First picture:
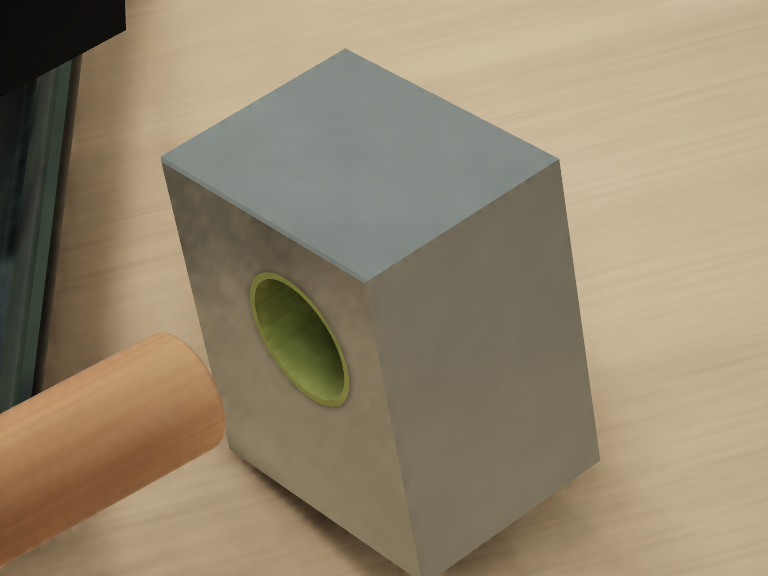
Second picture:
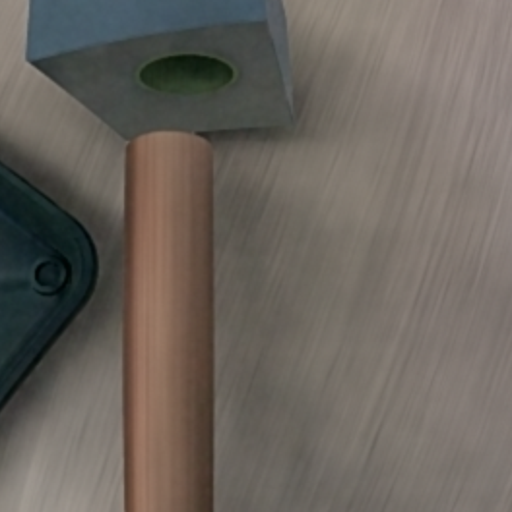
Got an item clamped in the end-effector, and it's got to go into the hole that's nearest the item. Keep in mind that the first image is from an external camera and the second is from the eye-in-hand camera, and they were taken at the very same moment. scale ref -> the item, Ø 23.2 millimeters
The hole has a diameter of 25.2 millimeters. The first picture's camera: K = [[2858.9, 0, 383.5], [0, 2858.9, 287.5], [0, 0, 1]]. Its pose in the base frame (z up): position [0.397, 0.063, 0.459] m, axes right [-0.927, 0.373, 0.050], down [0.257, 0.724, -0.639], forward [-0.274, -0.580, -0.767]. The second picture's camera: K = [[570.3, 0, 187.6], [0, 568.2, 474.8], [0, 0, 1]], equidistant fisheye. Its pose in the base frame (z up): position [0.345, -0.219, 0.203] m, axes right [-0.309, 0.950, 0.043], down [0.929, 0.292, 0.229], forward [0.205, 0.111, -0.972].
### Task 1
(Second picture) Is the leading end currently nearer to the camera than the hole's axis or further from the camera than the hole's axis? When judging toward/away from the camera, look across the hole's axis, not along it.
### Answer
further
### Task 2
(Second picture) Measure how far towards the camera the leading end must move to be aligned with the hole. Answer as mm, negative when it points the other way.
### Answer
+1.7
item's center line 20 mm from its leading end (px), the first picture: (98, 436)
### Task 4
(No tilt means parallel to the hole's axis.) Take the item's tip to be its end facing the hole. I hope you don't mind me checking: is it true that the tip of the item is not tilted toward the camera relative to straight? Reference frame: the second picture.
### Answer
Yes
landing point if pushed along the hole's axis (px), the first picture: (281, 329)
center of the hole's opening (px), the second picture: (186, 75)
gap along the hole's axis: 21.6 mm
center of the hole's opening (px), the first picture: (298, 339)
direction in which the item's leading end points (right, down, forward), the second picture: [0.00, -0.99, -0.15]
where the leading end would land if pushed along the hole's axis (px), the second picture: (168, 78)
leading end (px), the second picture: (169, 146)
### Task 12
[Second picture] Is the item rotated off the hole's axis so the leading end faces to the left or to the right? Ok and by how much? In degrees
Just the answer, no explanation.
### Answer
right, 1 deg
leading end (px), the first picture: (189, 388)
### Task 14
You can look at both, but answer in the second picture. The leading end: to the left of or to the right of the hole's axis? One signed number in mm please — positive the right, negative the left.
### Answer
-5.0
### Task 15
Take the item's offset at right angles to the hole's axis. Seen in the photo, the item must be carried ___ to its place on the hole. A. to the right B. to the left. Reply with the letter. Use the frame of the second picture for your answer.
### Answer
A
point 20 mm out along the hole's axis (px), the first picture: (213, 394)
